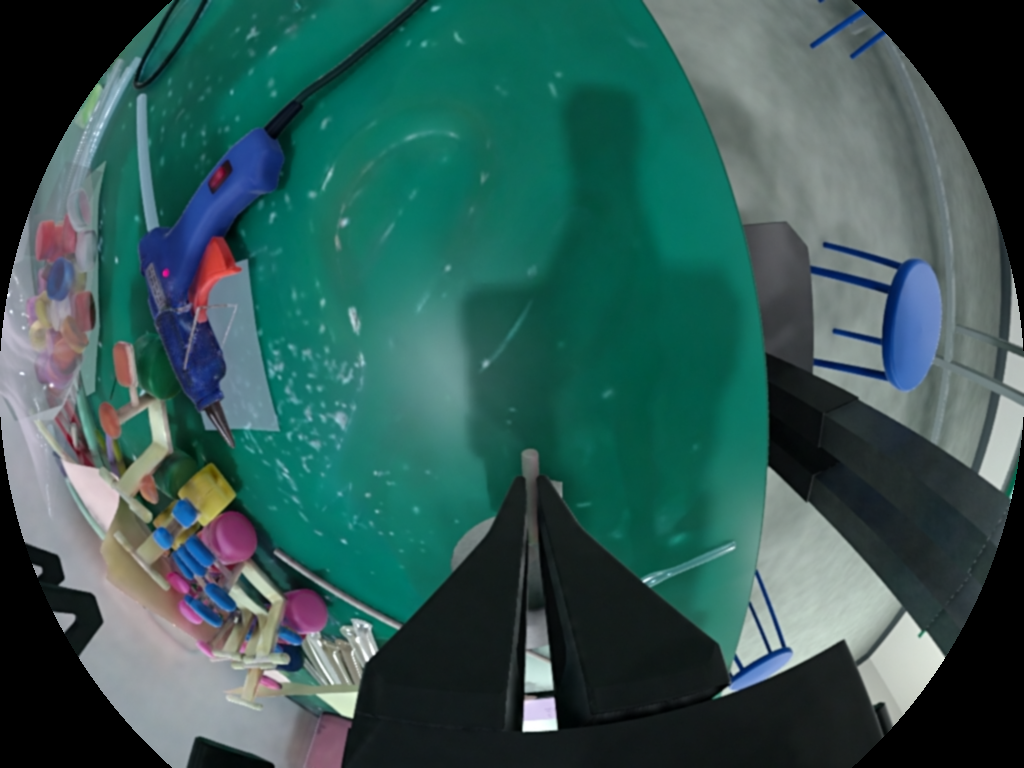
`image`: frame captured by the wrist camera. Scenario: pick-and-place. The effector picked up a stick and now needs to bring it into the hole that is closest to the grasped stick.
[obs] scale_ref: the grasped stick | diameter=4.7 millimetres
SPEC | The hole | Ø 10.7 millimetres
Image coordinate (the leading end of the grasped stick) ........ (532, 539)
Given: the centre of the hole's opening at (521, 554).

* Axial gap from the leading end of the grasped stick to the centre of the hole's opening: 4.9 mm
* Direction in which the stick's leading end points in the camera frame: [0.06, 0.91, 0.40]
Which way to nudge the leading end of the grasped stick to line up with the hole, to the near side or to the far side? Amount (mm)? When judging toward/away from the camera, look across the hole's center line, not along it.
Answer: Near side, 2.2 mm
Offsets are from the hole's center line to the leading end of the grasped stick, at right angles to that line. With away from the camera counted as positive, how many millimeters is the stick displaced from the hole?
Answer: 2.2 mm
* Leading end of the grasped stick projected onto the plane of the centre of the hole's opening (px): (533, 549)
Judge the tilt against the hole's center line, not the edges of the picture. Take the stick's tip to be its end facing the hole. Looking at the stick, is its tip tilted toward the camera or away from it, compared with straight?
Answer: away
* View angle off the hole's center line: 44 degrees
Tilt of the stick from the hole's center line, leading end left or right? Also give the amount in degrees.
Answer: Left, 1 degree
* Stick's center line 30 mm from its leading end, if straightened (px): (528, 468)
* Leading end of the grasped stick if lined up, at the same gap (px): (520, 545)
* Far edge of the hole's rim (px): (521, 544)
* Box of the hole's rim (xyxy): [506, 544, 536, 565]
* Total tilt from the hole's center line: 5 degrees
